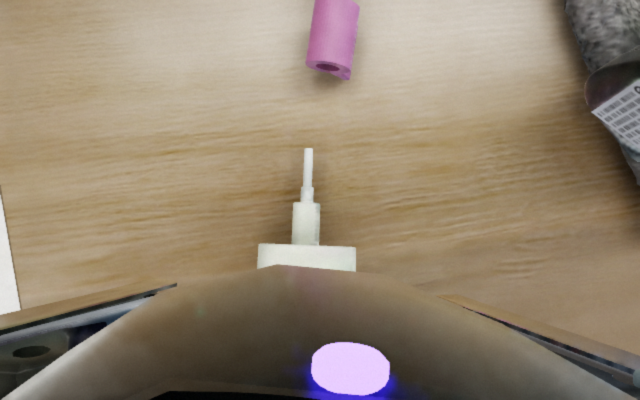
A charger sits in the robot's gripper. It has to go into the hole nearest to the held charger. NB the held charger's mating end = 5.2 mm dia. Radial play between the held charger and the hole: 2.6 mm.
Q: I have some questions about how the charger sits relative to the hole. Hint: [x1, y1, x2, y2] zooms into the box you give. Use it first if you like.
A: [170, 0, 410, 240]
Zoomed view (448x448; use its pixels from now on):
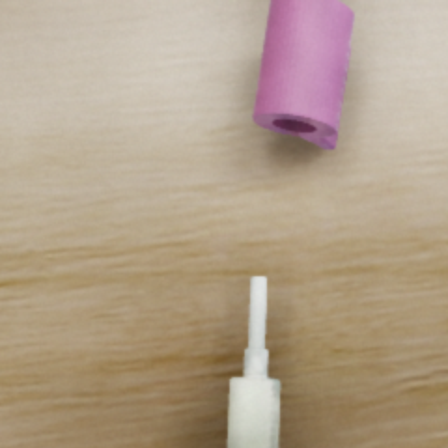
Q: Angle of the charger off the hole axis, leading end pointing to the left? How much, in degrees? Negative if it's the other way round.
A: 6
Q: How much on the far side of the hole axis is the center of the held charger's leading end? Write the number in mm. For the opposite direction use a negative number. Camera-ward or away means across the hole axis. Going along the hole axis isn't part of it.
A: -2.3
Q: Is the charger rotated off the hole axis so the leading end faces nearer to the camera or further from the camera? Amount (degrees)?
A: Further, 15°
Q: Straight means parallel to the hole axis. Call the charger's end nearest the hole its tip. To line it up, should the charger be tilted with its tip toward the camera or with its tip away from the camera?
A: Tilt it 15° with its tip toward the camera.
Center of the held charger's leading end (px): [259, 278]
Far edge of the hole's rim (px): [293, 131]
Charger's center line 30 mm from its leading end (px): [253, 409]
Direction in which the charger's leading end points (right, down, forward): [0.03, -0.98, 0.20]
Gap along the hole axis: 35.5 mm
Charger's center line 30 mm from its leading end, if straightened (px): [239, 408]
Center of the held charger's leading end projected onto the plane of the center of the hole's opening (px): [283, 121]
